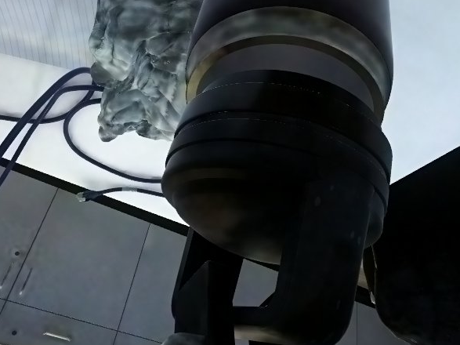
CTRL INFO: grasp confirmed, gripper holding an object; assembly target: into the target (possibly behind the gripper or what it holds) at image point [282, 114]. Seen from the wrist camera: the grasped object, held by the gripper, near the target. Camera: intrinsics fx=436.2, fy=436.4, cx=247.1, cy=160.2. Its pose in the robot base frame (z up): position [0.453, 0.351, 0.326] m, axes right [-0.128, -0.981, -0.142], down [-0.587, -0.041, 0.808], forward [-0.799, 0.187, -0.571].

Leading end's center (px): (286, 129)
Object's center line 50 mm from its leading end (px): (257, 258)
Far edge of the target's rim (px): (276, 164)
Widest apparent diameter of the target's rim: 178 px
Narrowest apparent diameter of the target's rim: 120 px
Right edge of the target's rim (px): (371, 124)
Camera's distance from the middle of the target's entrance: 17.5 cm
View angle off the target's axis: 48.5 degrees
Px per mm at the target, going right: 2.5
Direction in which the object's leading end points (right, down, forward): [0.23, -0.87, 0.43]
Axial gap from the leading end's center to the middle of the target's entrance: 10.4 mm
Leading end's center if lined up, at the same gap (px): (279, 134)
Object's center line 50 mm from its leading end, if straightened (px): (272, 253)
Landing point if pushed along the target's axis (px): (289, 109)

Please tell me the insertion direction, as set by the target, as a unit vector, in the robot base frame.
[0.00, 0.00, -1.00]

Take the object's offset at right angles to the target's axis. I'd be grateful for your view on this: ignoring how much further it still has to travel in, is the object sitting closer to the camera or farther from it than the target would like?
closer

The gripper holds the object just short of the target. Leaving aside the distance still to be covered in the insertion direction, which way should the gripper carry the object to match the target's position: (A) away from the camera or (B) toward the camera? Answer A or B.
A

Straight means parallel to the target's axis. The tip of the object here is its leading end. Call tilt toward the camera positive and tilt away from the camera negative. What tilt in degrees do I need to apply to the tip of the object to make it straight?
-8.7°

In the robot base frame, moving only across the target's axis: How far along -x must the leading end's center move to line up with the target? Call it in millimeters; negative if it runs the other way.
+3.0

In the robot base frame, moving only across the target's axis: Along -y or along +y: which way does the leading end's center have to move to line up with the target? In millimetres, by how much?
+y, 2.9 mm

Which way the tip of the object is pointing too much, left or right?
It points too much to the right.

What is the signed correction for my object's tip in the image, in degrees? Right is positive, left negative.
-4.9°

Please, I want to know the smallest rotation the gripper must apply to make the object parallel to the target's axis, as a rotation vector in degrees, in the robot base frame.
[6, 8, 0]
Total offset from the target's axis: 4.1 mm
